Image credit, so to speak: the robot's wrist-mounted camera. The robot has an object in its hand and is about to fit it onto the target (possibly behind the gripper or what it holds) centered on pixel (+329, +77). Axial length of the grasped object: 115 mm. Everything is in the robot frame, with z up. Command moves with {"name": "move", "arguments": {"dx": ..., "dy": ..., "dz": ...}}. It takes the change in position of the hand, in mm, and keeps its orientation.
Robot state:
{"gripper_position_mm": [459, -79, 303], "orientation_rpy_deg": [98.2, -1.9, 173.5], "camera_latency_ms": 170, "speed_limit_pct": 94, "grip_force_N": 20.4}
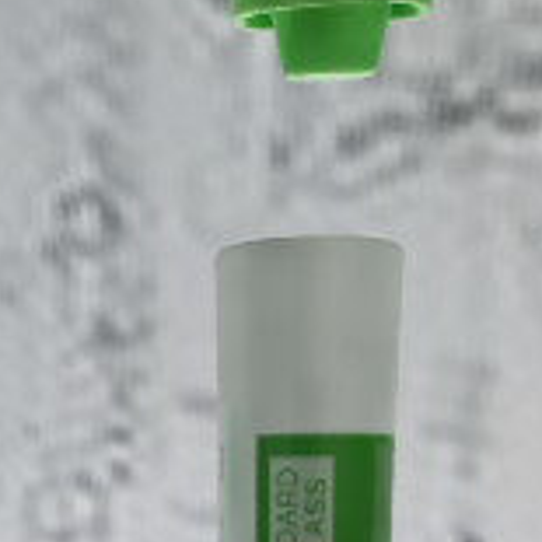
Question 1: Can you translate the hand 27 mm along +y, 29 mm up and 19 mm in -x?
{"name": "move", "arguments": {"dx": -19, "dy": 27, "dz": 29}}
